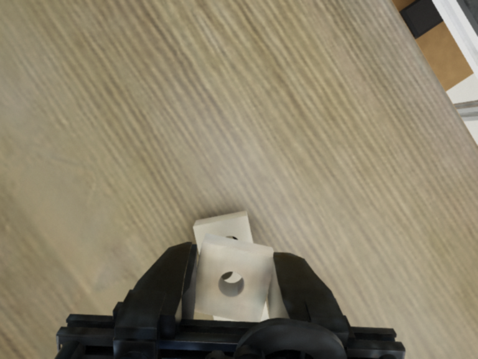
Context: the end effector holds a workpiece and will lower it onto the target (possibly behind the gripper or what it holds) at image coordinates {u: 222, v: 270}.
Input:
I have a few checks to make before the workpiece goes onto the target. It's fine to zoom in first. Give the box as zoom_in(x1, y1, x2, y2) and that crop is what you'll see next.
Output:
zoom_in(180, 200, 310, 330)
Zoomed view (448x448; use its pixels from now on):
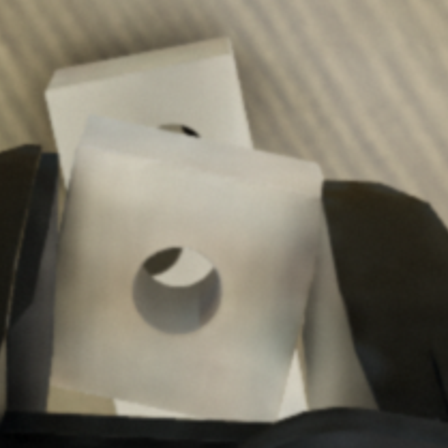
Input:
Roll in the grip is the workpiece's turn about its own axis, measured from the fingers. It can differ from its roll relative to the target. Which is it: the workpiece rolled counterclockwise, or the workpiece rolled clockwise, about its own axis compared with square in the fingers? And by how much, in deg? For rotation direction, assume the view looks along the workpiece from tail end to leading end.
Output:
10° clockwise
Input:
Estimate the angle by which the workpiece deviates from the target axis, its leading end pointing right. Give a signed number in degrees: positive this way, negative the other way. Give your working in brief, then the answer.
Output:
Leading end at [179, 247]
10 mm back along its center line: [178, 276]
If it were straight, that would be at [178, 276]
The difference has a component of 0.2 px right
At about 8.34 px/mm, that's 0.2 / 8.34 = 0.0 mm
Its tail end leans asin(0.0 / 10) = 0° that way
=> 0
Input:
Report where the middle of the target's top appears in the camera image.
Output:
[147, 243]
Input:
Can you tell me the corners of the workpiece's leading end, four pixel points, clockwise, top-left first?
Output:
[87, 111], [320, 162], [269, 379], [39, 330]
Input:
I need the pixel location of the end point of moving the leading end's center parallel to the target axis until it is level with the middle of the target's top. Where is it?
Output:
[179, 243]
